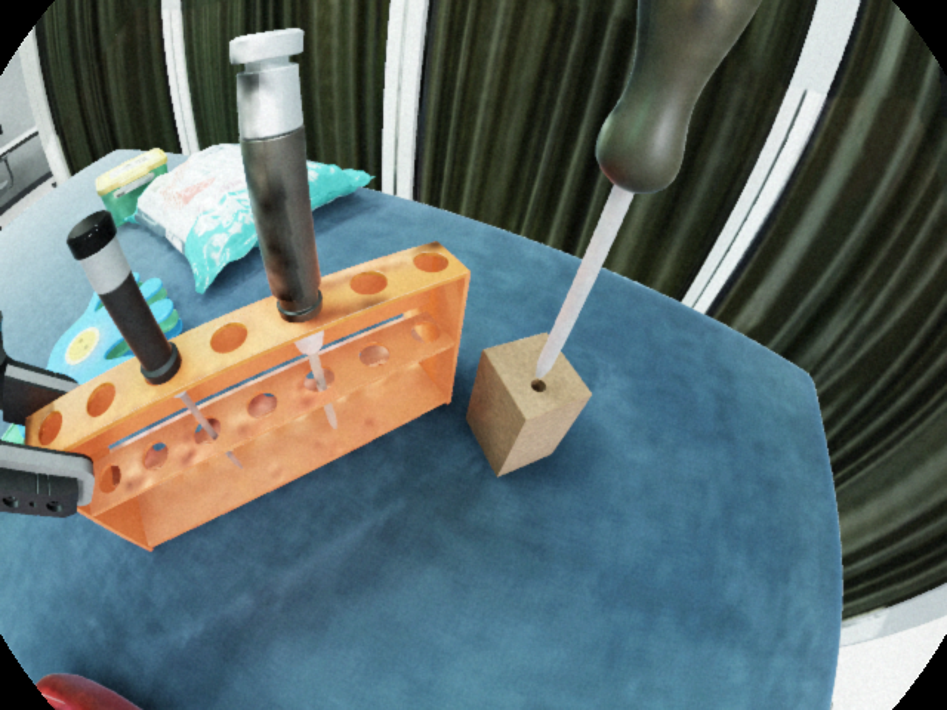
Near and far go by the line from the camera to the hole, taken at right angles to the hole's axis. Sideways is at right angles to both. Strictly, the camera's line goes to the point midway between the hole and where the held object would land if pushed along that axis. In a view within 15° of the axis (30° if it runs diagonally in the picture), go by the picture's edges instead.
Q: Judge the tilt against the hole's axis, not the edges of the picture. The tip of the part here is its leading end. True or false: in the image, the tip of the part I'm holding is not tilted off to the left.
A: False
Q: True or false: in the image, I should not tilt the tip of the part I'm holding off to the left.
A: True
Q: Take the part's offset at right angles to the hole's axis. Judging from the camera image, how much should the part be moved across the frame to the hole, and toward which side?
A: 1.4 mm toward the right
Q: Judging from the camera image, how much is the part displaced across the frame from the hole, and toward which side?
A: 1.4 mm toward the left
